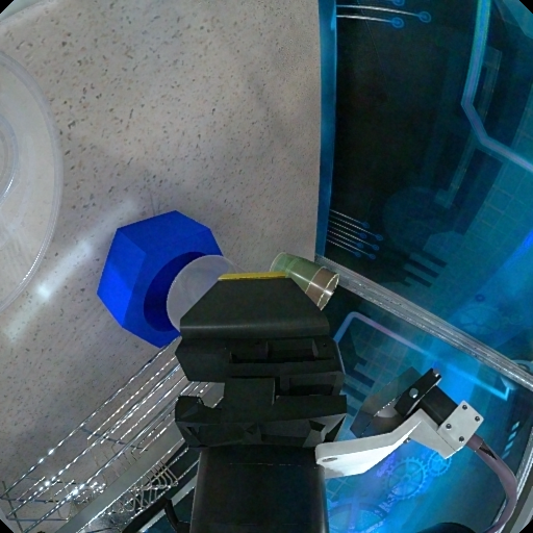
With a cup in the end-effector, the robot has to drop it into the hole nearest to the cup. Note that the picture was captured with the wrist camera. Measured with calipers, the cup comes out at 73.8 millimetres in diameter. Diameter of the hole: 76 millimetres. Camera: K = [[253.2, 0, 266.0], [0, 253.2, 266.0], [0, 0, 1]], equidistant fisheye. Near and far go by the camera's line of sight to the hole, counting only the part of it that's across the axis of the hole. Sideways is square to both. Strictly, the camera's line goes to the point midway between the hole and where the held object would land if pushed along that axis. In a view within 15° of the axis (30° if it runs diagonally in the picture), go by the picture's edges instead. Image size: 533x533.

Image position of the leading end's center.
(205,296)
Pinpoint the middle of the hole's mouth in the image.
(182,293)
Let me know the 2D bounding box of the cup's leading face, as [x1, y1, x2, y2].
[166, 254, 239, 334]
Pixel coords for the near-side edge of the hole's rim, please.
(156,274)
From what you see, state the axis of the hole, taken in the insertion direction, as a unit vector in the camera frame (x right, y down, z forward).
[-0.80, -0.44, 0.41]
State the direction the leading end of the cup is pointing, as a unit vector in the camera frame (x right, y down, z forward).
[-0.70, -0.33, 0.63]
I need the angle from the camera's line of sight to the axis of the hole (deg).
53 deg
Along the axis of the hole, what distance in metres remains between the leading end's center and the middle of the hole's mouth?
0.0118 m
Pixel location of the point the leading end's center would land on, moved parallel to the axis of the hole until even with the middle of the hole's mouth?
(196,289)
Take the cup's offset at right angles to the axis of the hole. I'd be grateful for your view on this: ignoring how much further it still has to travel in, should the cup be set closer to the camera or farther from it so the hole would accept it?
closer
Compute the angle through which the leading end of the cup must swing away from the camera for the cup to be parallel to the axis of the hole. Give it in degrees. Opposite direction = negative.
-15
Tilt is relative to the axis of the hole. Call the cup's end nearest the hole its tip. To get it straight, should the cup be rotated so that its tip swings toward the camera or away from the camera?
Toward the camera
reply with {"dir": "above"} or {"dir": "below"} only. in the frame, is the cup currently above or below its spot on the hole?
{"dir": "above"}
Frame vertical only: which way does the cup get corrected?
Toward the bottom
